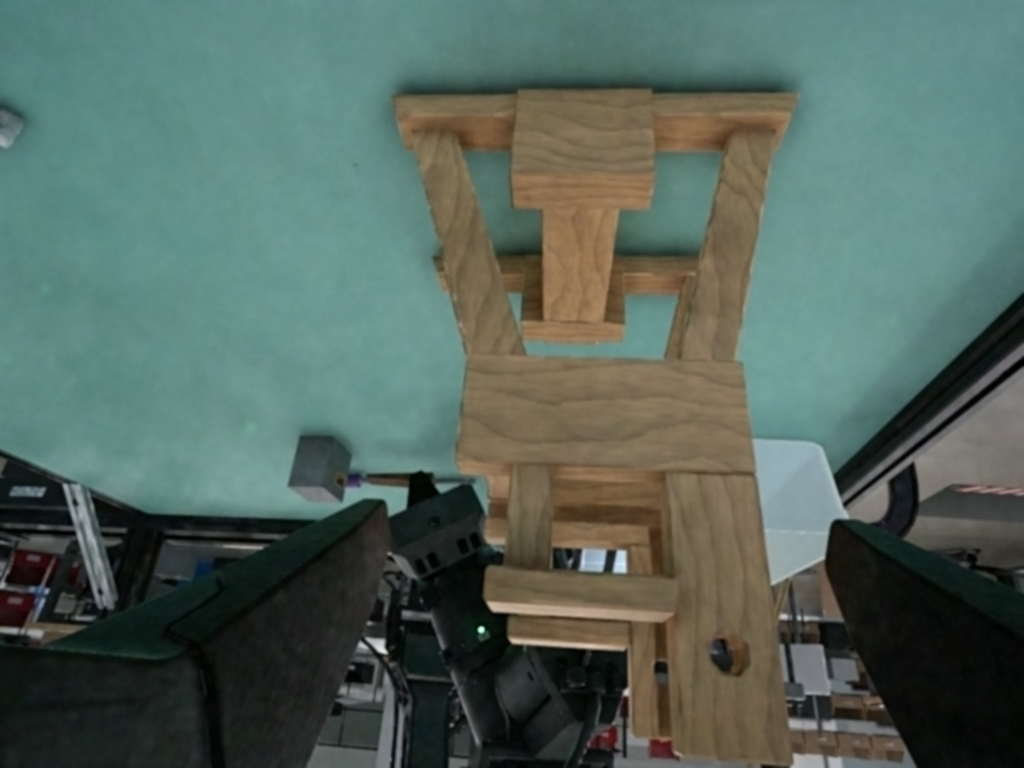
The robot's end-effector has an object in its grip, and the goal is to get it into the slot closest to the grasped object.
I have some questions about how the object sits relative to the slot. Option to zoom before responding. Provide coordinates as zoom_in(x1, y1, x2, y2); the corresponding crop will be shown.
zoom_in(310, 420, 420, 530)
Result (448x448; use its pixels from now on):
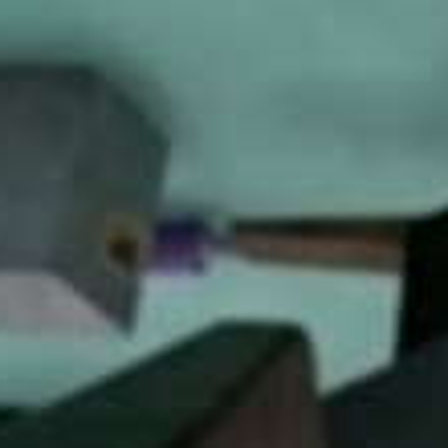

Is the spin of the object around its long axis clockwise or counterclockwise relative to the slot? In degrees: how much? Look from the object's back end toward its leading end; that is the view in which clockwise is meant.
9 degrees clockwise

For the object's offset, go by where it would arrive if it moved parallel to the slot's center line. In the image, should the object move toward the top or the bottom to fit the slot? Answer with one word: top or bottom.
bottom

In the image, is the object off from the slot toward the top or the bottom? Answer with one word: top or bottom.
top

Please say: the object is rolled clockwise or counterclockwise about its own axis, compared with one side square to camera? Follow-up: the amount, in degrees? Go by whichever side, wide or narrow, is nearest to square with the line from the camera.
27 degrees clockwise

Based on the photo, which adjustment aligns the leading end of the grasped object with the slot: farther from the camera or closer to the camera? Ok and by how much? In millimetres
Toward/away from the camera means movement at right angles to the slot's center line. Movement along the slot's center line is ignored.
3.0 mm closer
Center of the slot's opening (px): x=124, y=247
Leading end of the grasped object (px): x=237, y=241
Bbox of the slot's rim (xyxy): [105, 214, 142, 279]
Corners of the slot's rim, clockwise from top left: x=113, y=214, x=142, y=241, x=135, y=279, x=105, y=253
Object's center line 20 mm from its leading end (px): x=336, y=243
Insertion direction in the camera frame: [-0.99, 0.00, 0.13]
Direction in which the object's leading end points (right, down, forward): [-0.99, -0.01, 0.12]
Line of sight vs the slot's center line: 67 degrees
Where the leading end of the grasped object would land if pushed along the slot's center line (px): x=131, y=238
